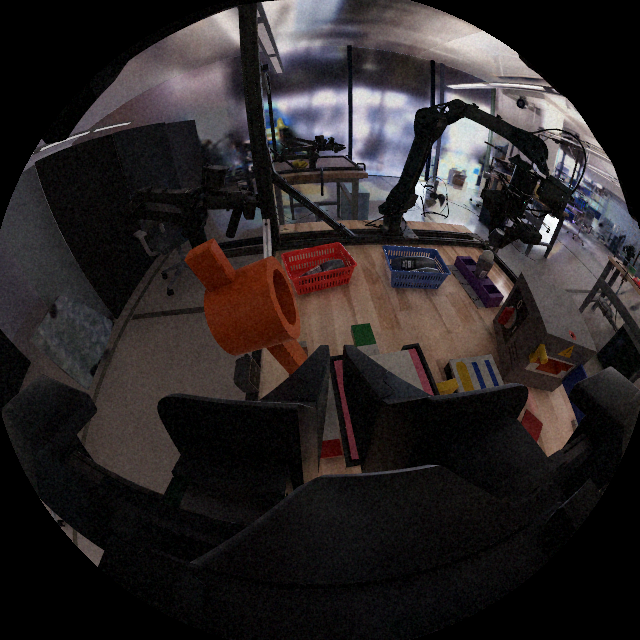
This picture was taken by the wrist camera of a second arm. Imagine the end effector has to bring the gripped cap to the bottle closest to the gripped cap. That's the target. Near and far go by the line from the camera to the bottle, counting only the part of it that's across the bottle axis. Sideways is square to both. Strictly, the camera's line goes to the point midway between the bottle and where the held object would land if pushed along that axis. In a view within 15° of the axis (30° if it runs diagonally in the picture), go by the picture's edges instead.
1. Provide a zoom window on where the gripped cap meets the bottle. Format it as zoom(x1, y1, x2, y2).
zoom(460, 190, 560, 290)
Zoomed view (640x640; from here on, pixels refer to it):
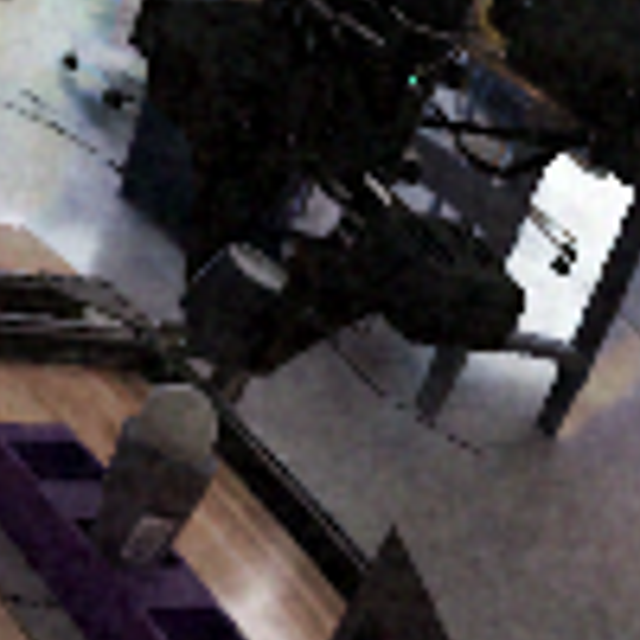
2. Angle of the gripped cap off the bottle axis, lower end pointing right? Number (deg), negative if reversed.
-7
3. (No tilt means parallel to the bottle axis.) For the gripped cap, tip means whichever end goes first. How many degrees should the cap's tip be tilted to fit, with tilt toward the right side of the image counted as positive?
7°
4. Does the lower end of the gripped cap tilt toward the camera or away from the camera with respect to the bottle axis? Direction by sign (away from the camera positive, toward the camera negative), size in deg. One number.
+5
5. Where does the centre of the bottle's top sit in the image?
(192, 390)
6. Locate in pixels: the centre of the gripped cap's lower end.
(227, 329)
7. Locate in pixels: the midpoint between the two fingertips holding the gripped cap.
(230, 332)
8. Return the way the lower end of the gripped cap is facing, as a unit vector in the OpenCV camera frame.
[0.02, 0.55, 0.84]
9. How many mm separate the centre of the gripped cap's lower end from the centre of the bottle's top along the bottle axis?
Unclear at this size: probably 0 to 42 mm. A closer look would settle it.
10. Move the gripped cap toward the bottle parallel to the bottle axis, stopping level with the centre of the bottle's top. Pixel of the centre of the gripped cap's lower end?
(201, 395)
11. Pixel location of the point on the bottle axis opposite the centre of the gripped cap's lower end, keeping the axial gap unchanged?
(218, 325)
